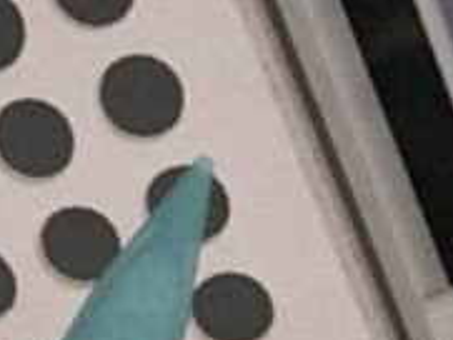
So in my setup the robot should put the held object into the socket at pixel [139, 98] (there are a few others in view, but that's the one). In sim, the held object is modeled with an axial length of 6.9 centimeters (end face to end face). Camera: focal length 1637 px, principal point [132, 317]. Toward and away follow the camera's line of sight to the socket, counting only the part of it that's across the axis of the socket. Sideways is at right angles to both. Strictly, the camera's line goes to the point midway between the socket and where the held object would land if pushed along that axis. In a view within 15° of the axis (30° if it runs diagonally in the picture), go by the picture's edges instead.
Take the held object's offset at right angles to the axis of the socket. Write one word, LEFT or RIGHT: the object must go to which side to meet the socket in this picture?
LEFT
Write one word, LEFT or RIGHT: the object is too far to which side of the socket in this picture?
RIGHT
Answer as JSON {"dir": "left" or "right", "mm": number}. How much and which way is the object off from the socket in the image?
{"dir": "right", "mm": 7.3}
